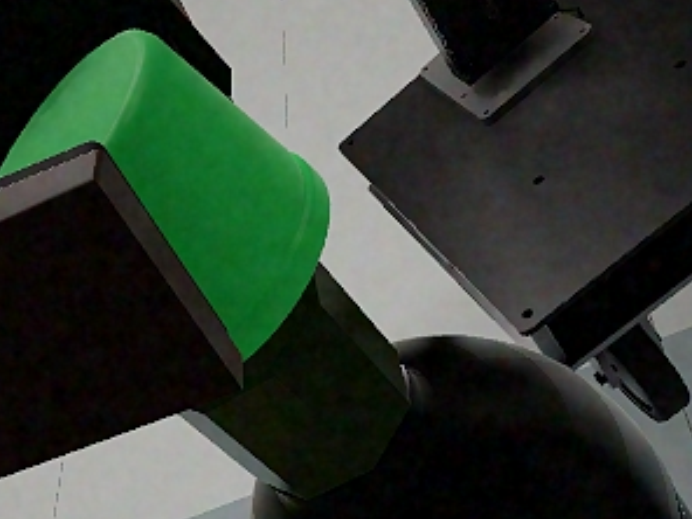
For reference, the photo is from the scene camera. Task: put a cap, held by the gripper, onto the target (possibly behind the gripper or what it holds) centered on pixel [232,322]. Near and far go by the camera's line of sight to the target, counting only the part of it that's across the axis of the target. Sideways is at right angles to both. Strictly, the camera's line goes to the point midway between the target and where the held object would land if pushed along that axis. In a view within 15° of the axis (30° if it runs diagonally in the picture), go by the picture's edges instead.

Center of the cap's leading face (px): [231, 276]
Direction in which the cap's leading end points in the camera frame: [0.69, 0.46, 0.56]
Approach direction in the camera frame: [0.57, 0.51, 0.64]
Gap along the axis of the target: 4 mm
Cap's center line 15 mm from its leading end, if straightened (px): [147, 189]
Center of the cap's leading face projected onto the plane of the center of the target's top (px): [251, 296]

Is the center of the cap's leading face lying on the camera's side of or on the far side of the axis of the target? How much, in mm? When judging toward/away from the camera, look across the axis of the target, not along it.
1 mm to the far side

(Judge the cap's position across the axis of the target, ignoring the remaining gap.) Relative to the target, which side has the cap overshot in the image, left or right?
Right

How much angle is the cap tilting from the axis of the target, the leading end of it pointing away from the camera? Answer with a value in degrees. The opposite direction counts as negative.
-5

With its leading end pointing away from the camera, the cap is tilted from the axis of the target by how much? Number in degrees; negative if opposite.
-5
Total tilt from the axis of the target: 9°
